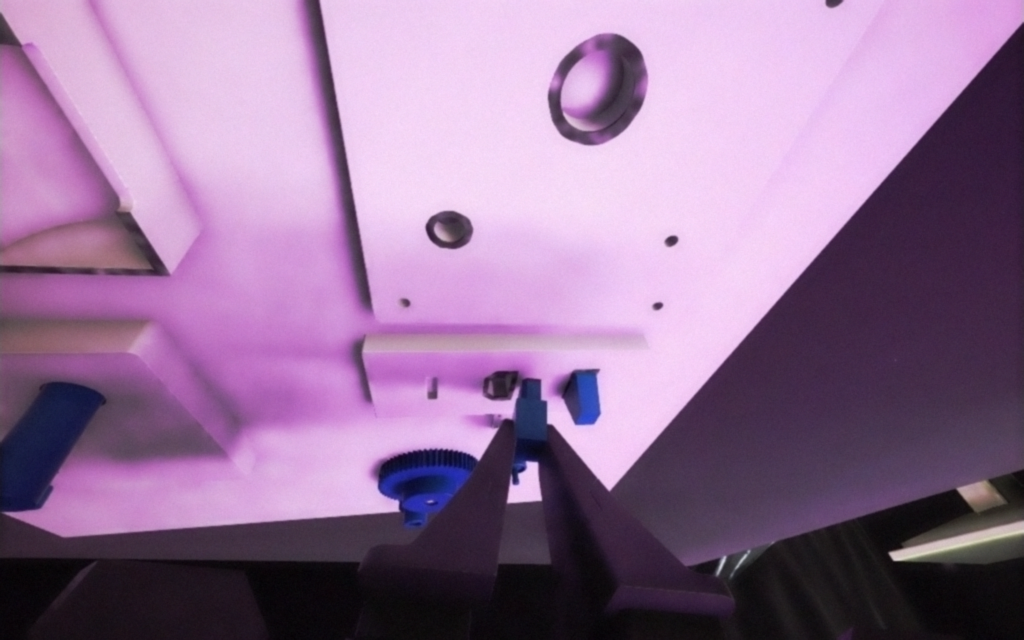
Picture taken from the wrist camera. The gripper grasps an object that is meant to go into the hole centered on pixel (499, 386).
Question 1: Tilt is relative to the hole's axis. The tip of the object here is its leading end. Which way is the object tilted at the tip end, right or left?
Right

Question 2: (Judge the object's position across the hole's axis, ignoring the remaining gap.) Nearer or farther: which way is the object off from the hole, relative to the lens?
Nearer

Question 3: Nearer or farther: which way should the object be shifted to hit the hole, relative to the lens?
Farther

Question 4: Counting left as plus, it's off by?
-12.5 mm

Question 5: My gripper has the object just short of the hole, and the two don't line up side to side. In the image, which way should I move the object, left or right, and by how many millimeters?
Left, 12.5 mm

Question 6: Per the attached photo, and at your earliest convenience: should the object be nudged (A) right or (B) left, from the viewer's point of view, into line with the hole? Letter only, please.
B
